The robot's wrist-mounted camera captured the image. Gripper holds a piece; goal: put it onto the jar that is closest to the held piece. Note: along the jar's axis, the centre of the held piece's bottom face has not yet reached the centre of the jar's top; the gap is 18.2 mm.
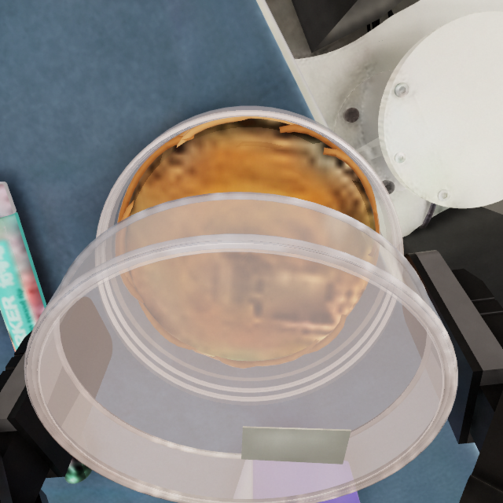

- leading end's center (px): x=243, y=356
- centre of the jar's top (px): x=249, y=273
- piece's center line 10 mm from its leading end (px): x=241, y=394
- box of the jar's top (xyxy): [93, 109, 405, 402]
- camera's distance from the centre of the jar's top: 10.5 cm
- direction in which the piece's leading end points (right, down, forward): [0.01, -0.57, 0.82]
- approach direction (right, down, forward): [0.00, -0.31, 0.95]
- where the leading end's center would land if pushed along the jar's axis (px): x=244, y=319
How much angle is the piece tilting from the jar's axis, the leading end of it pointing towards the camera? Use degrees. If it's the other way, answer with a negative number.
17
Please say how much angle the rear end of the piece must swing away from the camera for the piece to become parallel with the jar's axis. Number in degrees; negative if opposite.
-17
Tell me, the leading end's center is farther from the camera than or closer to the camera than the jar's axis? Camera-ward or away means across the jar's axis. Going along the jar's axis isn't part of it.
farther
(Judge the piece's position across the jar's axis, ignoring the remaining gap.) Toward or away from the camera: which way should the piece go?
Toward the camera
